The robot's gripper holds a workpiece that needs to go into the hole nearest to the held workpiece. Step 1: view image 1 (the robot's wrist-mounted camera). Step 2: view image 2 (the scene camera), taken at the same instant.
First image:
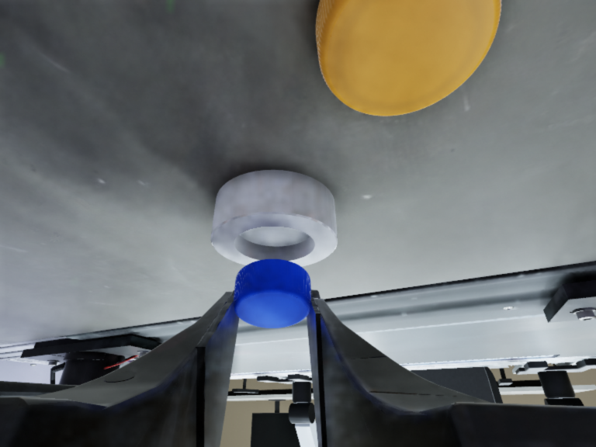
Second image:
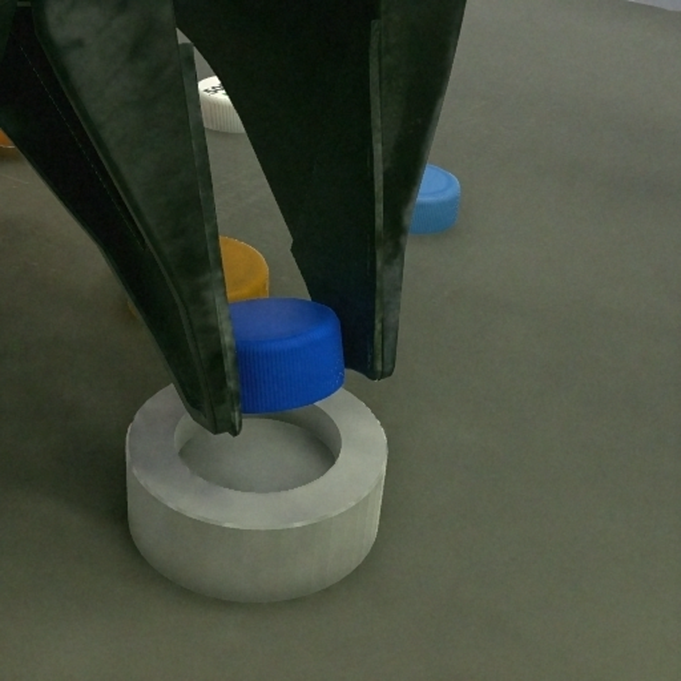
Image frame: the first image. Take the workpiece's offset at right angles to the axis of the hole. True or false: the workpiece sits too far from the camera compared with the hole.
True

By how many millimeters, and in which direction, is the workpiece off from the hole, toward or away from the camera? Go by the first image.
3 mm away from the camera

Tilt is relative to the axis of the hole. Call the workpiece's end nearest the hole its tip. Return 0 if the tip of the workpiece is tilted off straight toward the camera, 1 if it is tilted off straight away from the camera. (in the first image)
1

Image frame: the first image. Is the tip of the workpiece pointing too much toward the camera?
No

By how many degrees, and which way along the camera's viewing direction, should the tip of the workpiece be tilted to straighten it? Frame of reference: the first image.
16° toward the camera
